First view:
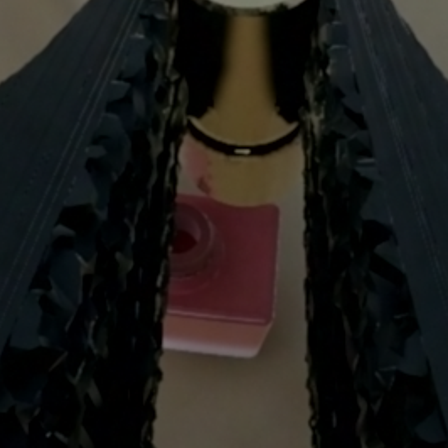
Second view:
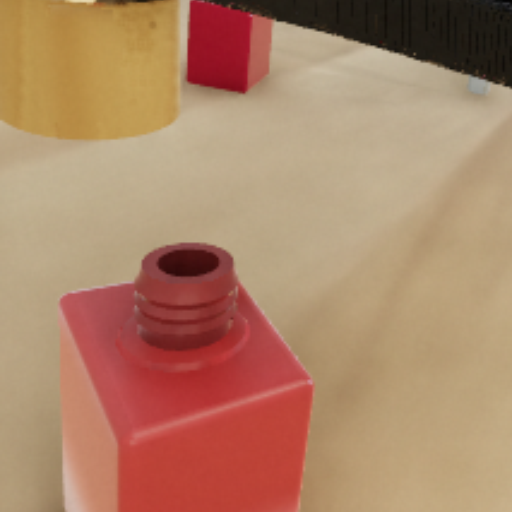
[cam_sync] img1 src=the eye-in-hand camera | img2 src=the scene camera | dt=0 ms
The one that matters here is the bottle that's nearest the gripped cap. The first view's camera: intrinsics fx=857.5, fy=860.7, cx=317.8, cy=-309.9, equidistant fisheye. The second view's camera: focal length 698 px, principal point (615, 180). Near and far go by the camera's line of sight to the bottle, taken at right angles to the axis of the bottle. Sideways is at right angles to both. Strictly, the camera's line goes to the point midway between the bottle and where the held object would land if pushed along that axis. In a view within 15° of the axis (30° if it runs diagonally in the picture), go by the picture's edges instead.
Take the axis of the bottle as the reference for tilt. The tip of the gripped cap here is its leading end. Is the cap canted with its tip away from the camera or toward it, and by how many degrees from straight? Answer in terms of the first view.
Tip toward the camera, 3°
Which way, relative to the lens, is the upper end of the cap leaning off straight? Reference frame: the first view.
Away from the lens
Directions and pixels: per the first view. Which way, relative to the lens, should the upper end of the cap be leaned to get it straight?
Toward the lens
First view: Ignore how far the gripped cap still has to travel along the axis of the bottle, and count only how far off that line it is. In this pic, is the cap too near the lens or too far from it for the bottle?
Too far
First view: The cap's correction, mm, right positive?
-8.6 mm
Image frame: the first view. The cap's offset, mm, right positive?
8.6 mm
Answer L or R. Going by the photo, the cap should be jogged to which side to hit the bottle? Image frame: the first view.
L
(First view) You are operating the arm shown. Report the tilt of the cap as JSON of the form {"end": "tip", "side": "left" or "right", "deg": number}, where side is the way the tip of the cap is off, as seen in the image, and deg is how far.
{"end": "tip", "side": "right", "deg": 4}
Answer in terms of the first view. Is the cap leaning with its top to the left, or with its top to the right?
Top to the left
